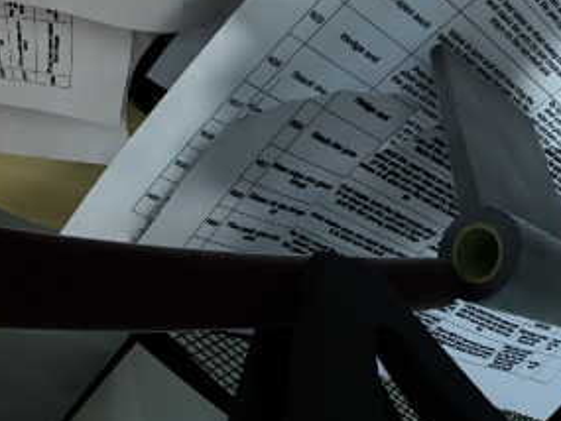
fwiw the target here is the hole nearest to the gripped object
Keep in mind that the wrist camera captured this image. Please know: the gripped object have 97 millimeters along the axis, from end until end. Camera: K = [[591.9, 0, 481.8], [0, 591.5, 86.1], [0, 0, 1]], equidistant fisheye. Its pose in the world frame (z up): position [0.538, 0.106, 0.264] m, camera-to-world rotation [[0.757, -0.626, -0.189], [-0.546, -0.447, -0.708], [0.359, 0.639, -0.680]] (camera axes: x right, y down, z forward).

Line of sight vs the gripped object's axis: 32 degrees
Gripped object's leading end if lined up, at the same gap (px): (474, 251)
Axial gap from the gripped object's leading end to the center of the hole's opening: 1.1 mm
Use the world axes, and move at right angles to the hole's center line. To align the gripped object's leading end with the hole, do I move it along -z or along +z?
-z
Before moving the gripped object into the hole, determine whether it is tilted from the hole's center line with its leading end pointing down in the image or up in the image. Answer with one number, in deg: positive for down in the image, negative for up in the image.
-11
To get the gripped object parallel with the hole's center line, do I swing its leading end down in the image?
Yes
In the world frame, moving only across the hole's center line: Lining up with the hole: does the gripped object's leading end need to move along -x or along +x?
+x
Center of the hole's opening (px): (477, 252)
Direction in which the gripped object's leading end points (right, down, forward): [0.46, 0.24, 0.85]
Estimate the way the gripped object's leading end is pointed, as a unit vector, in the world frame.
[0.04, -0.97, -0.26]
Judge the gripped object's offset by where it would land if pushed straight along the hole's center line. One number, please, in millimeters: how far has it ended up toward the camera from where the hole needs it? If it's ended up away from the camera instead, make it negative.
-5.4 mm
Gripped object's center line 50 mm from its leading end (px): (275, 289)
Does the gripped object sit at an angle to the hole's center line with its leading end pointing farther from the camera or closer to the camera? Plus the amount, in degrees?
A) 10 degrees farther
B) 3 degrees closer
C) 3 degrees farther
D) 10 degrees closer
A
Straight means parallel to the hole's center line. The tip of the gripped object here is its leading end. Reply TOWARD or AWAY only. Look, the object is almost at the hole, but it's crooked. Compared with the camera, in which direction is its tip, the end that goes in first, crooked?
AWAY
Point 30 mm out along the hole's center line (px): (386, 213)
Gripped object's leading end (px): (442, 282)
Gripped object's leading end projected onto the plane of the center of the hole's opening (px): (445, 283)
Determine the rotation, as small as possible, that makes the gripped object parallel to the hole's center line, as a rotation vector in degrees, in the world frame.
[-15, 0, -2]
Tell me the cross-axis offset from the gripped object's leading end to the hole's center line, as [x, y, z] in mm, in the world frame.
[10.3, 0.0, -1.7]
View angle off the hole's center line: 37 degrees
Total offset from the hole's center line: 10.4 mm
